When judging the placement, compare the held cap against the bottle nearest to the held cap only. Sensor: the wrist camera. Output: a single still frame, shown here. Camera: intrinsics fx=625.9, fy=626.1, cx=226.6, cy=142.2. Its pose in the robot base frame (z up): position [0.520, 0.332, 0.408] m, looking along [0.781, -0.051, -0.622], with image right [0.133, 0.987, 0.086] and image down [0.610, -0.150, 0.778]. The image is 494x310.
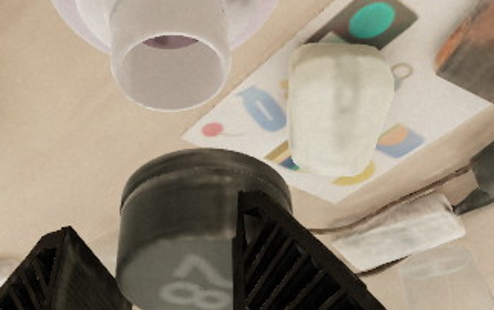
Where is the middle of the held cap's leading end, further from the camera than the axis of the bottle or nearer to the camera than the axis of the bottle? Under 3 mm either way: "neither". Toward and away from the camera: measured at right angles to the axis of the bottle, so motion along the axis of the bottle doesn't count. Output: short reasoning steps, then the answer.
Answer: Leading end at (206, 202), bottle at (171, 73)
Gap along the axis ≈ 31.0 mm
Pushed straight on, it lands at (197, 80)
Its miss has a component of 7.5 px further from the camera
Scale that way ≈ 3.36 px/mm
Offset = 7.5 / 3.36 = 2.2 mm
Answer: neither
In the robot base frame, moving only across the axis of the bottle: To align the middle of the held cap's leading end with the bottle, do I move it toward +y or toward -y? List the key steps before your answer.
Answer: Move to the right ≈ -5.3 mm, along [0.14, 0.99, 0.00]
Move further from the camera ≈ -2.2 mm, along [0.99, -0.14, 0.00]
y: -5.3 × 0.99 + -2.2 × -0.14 = -4.9 mm
Answer: -y
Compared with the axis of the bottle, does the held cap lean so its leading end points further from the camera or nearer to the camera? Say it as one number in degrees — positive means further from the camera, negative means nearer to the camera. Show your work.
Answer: Leading end at (206, 202)
10 mm back along its center line: (206, 249)
If it were straight, that would be at (210, 250)
The difference has a component of 1.9 px nearer to the camera
At about 2.87 px/mm, that's 1.9 / 2.87 = 0.7 mm
Its rear end leans asin(0.7 / 10) = 4° that way, so its leading end points further from the camera
Answer: 4
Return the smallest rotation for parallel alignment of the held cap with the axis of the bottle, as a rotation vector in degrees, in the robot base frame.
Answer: [-4, 4, 0]
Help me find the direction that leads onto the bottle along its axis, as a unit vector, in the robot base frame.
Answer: [0.00, 0.00, -1.00]
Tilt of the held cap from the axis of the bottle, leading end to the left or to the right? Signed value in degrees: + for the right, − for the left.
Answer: 5
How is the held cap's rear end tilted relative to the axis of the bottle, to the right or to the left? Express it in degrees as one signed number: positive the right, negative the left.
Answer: -5
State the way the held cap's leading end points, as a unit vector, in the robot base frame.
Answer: [0.08, 0.07, -0.99]
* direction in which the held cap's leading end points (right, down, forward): [-0.01, -0.74, 0.67]
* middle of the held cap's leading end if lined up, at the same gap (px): (177, 197)
